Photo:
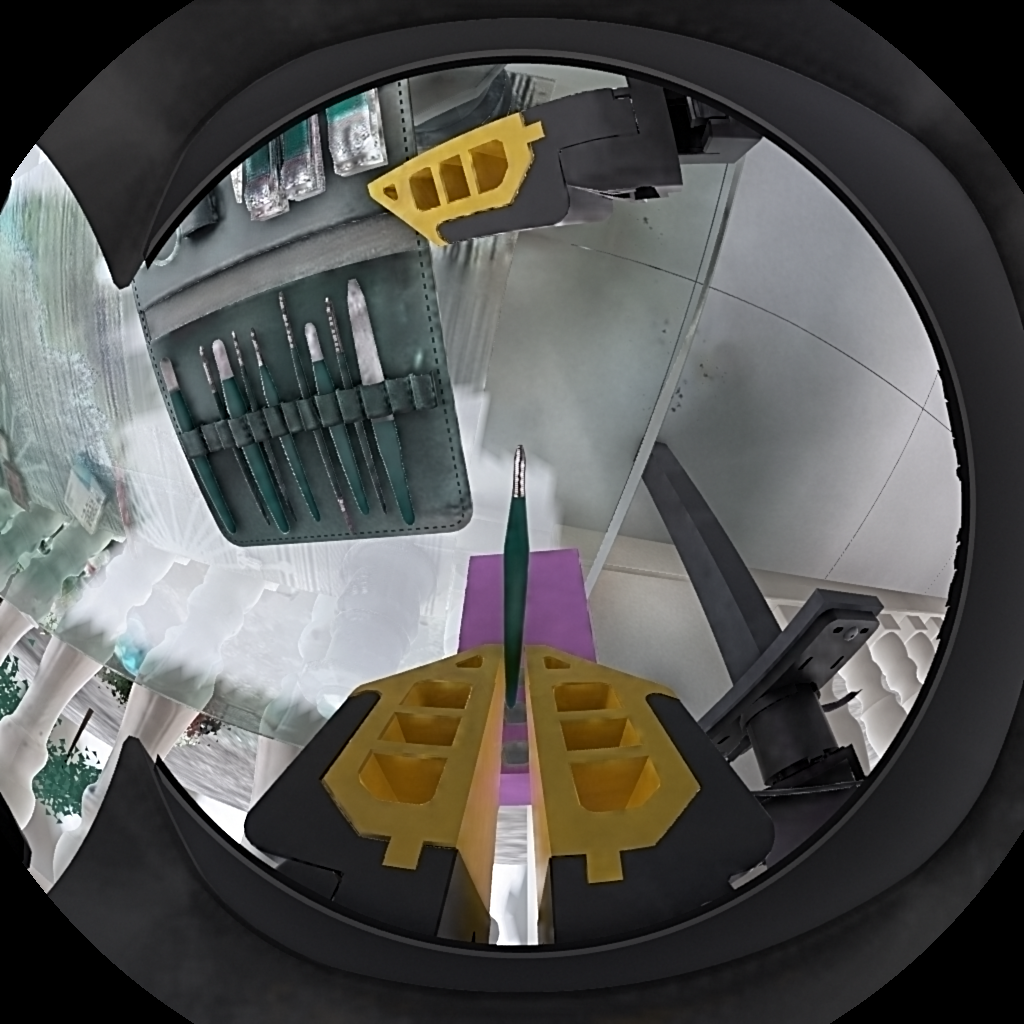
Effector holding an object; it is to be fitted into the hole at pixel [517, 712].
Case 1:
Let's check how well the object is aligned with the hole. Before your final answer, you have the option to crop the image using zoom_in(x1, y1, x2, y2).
zoom_in(410, 610, 610, 810)
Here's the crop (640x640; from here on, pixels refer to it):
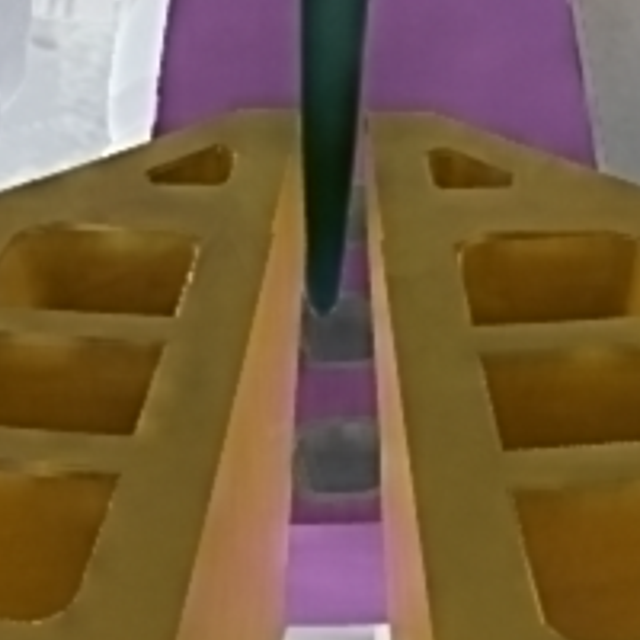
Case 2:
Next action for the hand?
Swing the object's back end 8° left and 3° to the near side, pivoting on its leading end. Move the object 6.4 mm to the far side. Then guide it straight in.
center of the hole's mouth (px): (342, 329)
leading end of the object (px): (322, 310)
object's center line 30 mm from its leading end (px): (332, 77)
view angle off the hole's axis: 29°
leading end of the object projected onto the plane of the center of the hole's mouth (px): (339, 388)
